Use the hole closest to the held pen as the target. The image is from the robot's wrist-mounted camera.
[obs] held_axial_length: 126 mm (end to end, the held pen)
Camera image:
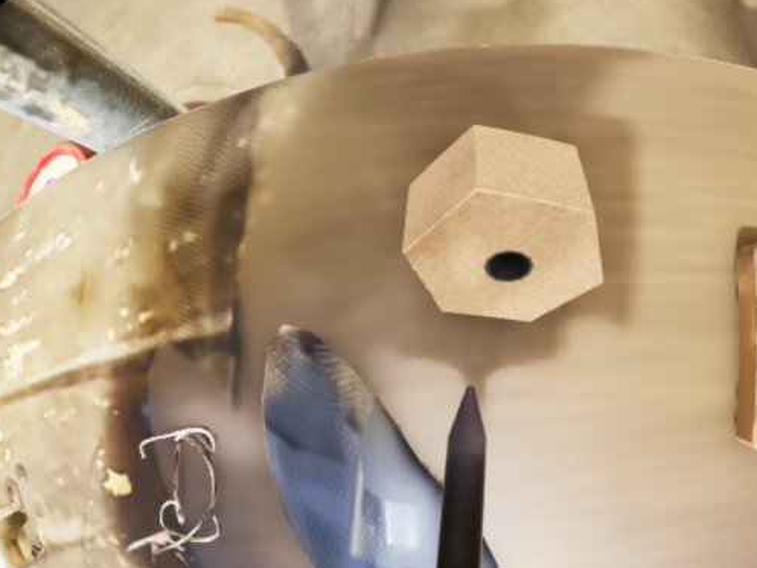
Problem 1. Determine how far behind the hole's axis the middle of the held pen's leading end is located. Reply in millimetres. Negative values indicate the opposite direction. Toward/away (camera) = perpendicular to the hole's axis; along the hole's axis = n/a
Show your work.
Leading end at (470, 387), hole at (508, 266)
Gap along the axis ≈ 32.5 mm
Pushed straight in, it lands at (469, 280)
Its miss has a component of 11.9 px away from the viewer
Scale that way ≈ 2.37 px/mm
Offset = 11.9 / 2.37 = 5.0 mm
Final answer: 5.0
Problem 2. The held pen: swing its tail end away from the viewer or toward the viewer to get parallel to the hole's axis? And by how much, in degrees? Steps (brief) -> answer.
Leading end at (470, 387)
30 mm back along its center line: (462, 514)
If it were straight, that would be at (472, 513)
The difference has a component of 1.3 px away from the viewer
At about 0.84 px/mm, that's 1.3 / 0.84 = 1.5 mm
Its tail end leans asin(1.5 / 30) = 3° that way, so its leading end points toward the viewer
Final answer: toward, 3°
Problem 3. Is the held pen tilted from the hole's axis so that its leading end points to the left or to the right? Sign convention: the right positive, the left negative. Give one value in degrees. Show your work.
Leading end at (470, 387)
30 mm back along its center line: (462, 514)
If it were straight, that would be at (472, 513)
The difference has a component of 10.6 px to the left
At about 4.59 px/mm, that's 10.6 / 4.59 = 2.3 mm
Its tail end leans asin(2.3 / 30) = 4° that way, so its leading end points to the right
Final answer: 4
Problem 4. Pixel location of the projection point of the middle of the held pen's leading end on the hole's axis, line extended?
(516, 375)
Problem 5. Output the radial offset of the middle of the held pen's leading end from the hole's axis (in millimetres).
11.8 mm
